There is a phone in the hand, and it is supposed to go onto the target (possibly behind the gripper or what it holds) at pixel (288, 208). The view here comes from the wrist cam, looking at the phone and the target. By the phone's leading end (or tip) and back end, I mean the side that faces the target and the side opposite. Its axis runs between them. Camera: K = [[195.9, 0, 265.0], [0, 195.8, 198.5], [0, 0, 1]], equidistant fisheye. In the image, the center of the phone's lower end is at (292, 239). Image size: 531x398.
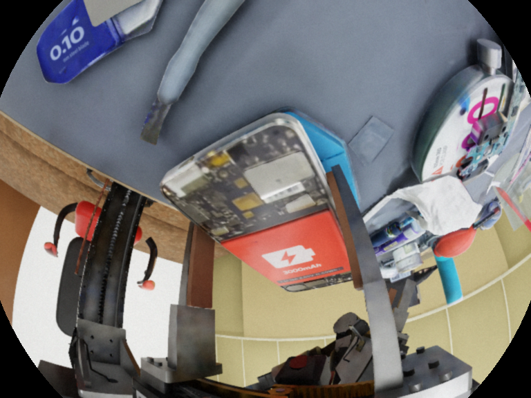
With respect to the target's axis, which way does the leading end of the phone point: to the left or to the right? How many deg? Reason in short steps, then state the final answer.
Leading end at (292, 239)
10 mm back along its center line: (292, 253)
If it were straight, that would be at (293, 254)
The difference has a component of 1.4 px to the left
At about 1.67 px/mm, that's 1.4 / 1.67 = 0.8 mm
Its back end leans asin(0.8 / 10) = 5° that way, so its leading end points to the right
Final answer: right, 5 degrees
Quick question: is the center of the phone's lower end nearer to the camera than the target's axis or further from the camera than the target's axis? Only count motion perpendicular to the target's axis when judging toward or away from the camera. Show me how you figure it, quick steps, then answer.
Leading end at (292, 239), target at (288, 208)
Gap along the axis ≈ 20.2 mm
Pushed straight on, it lands at (288, 211)
Its miss has a component of 3.5 px further from the camera
Scale that way ≈ 0.77 px/mm
Offset = 3.5 / 0.77 = 4.5 mm
Final answer: further
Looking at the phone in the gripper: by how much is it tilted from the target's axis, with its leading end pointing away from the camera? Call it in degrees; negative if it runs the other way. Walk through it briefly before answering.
Leading end at (292, 239)
10 mm back along its center line: (292, 253)
If it were straight, that would be at (293, 254)
The difference has a component of 1.0 px nearer to the camera
At about 0.51 px/mm, that's 1.0 / 0.51 = 2.0 mm
Its back end leans asin(2.0 / 10) = 12° that way, so its leading end points further from the camera
Final answer: 12
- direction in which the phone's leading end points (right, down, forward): [0.06, -0.71, 0.71]
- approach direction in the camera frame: [-0.06, -0.82, 0.57]
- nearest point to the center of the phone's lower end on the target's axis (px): (292, 236)
